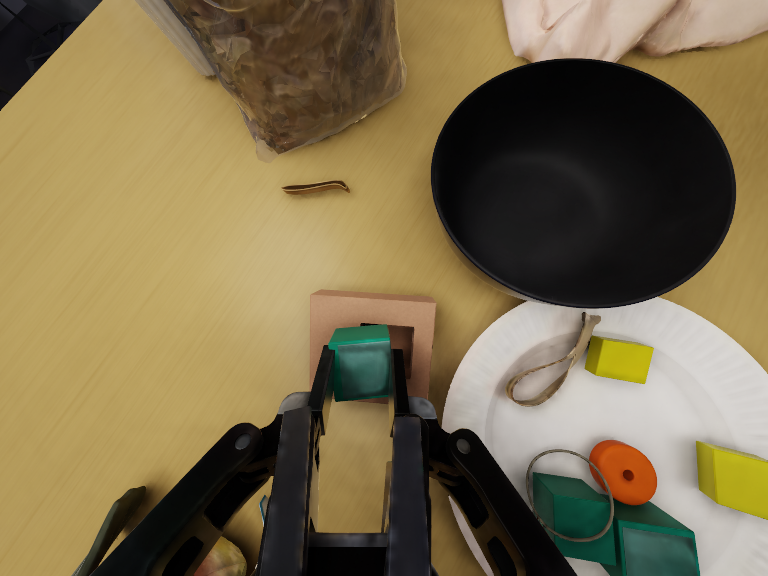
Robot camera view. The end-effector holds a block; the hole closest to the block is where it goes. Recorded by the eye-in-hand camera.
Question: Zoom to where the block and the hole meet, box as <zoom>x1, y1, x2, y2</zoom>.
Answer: <zoom>280, 260, 470, 450</zoom>
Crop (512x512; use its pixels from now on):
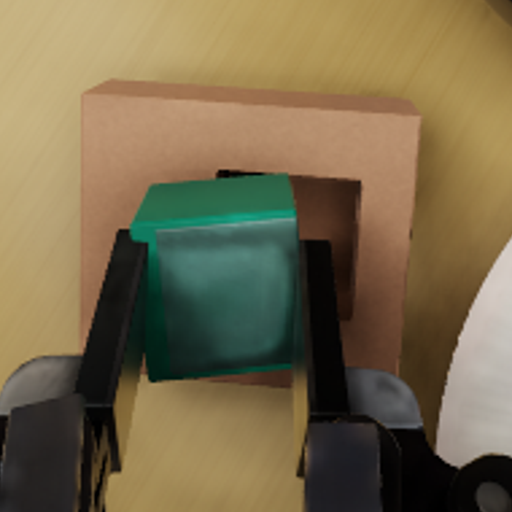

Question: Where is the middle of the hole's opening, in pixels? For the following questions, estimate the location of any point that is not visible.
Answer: [285, 246]

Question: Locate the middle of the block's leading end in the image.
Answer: [225, 246]

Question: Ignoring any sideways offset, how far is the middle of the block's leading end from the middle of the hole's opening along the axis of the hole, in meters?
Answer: 0.009 m

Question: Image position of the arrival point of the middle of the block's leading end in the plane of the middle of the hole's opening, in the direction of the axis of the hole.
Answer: [231, 232]

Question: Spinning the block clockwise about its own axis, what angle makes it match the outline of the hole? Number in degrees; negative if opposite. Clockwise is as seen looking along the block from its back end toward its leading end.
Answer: 7.4

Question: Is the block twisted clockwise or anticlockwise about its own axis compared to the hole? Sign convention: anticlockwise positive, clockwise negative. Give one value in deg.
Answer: 7.4

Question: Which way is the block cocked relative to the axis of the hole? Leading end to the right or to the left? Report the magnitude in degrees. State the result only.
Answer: left, 6.4°

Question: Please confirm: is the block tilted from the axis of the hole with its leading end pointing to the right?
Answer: no

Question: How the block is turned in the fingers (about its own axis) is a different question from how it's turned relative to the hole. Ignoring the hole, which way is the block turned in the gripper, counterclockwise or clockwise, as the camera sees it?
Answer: It's turned counterclockwise in the gripper.

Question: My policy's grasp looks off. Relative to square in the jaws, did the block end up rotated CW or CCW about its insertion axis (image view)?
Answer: CCW

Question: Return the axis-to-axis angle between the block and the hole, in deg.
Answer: 6.5°
